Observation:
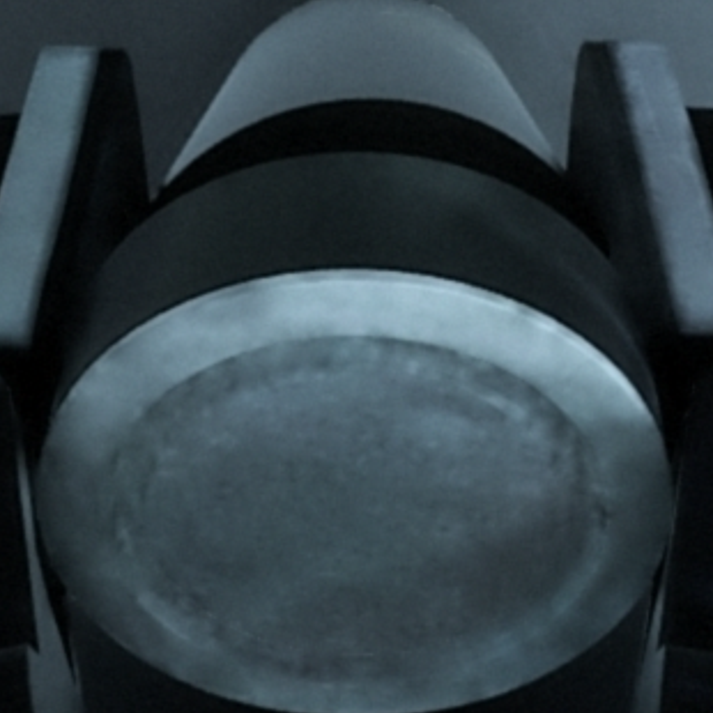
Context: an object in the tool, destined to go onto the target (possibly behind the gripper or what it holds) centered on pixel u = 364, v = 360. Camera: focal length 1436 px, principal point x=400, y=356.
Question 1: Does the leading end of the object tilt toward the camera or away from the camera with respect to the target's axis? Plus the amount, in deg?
Toward, 21°
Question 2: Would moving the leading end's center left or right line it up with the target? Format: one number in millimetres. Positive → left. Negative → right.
-0.4
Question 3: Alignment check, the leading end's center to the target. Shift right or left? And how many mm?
Right, 0.4 mm
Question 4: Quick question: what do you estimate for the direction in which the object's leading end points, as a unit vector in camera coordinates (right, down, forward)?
[0.00, -0.65, 0.76]
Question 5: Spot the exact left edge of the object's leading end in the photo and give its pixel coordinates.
x=68, y=386
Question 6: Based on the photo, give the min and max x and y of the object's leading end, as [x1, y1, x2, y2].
[69, 152, 646, 583]
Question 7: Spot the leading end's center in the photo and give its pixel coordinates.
x=358, y=396
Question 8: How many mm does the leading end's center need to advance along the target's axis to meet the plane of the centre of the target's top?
7.9 mm
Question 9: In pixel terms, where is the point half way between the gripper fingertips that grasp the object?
x=361, y=121
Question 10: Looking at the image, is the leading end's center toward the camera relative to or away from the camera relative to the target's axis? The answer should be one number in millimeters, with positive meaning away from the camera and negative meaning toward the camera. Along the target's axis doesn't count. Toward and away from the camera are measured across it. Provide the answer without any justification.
-0.1
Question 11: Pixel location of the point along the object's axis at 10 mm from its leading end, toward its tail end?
x=354, y=497
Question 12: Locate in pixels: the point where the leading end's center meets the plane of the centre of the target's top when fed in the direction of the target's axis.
x=359, y=359
